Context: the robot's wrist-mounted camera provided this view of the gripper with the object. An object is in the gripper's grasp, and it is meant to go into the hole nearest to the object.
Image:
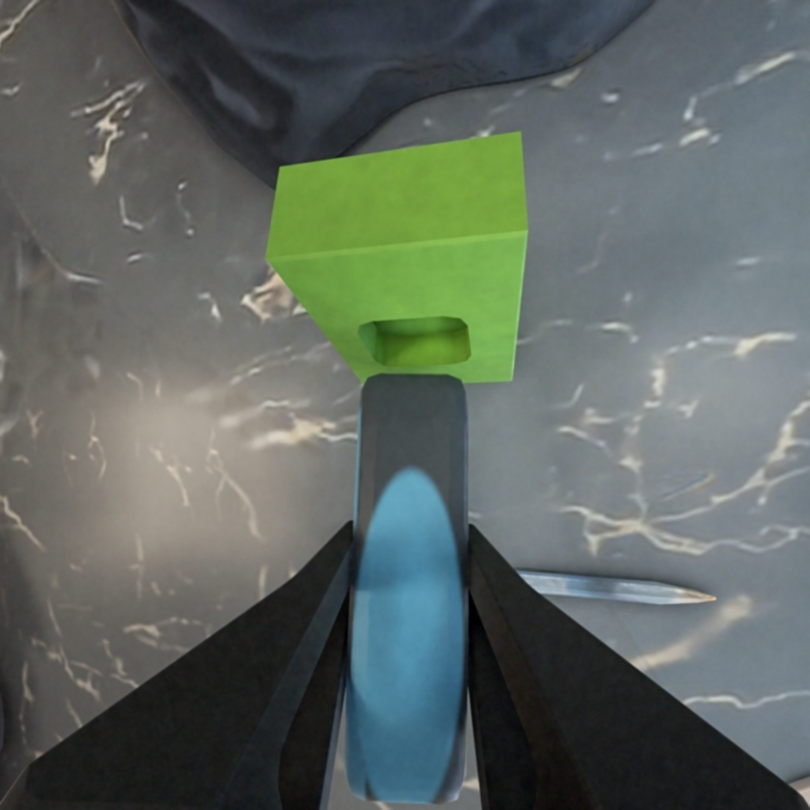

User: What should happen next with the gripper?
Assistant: Tilt the object's tail end 8 degrees towards the camera, pivoting on its leading end. Turn it 10 degrees counterclockwise, as seen from its tail end. Move the object 4.1 mm towards the camera. Then push it straight in.
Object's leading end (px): (414, 380)
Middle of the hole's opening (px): (417, 344)
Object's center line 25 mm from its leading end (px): (412, 477)
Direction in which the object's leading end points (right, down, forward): [0.03, -0.98, 0.19]
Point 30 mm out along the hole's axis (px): (414, 459)
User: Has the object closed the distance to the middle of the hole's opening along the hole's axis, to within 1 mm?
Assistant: No
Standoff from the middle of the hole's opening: 8.2 mm
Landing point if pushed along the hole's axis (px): (415, 351)
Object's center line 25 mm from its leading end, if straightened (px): (411, 476)
